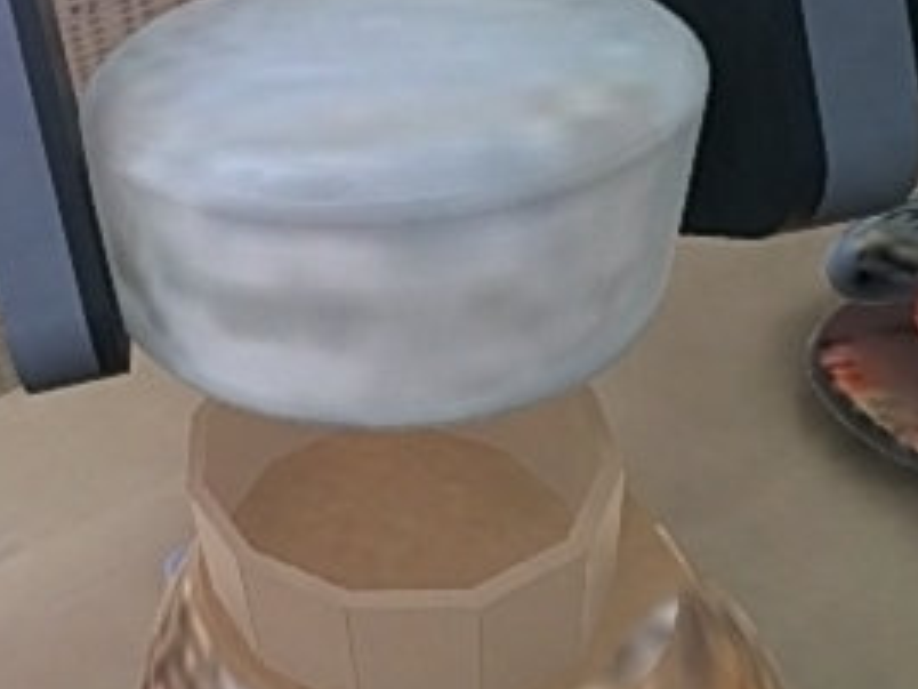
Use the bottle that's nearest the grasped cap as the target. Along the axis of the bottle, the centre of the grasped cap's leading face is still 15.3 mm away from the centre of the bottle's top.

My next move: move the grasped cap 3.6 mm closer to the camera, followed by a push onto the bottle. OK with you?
No. Tilt the grasped cap's upper end 5° left, pivoting on its bottom. Then make that move, and slide it straight on.
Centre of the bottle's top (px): (385, 436)
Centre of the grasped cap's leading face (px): (363, 258)
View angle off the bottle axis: 45°
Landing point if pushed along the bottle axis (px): (379, 405)
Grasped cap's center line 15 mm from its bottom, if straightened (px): (343, 76)
